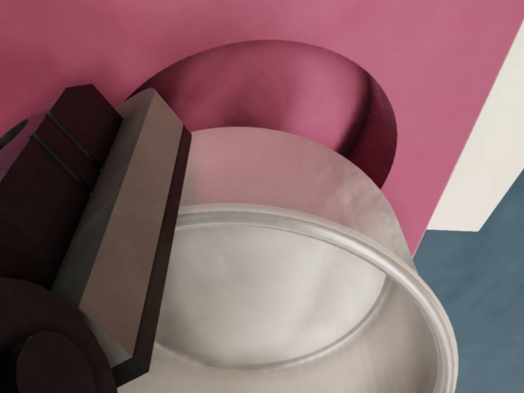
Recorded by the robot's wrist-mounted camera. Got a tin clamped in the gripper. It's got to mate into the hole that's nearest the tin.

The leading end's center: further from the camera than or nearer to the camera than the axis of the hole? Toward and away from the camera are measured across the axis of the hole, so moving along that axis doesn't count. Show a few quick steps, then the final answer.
Leading end at [240, 262], hole at [249, 172]
Gap along the axis ≈ 15.0 mm
Pushed straight in, it lands at [225, 191]
Its miss has a component of 12.8 px further from the camera
Scale that way ≈ 4.28 px/mm
Offset = 12.8 / 4.28 = 3.0 mm
Answer: further
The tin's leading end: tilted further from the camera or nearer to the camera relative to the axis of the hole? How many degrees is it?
further, 13 degrees
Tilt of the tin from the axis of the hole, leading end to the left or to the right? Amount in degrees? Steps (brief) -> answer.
Leading end at [240, 262]
20 mm back along its center line: [235, 374]
If it were straight, that would be at [267, 391]
The difference has a component of 26.7 px to the left
At about 8.24 px/mm, that's 26.7 / 8.24 = 3.2 mm
Its rear end leans asin(3.2 / 20) = 9° that way, so its leading end points to the right
Answer: right, 9 degrees
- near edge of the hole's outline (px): [222, 45]
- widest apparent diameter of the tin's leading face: 319 px
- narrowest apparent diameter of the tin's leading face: 245 px
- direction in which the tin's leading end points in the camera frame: [0.06, -0.51, 0.86]
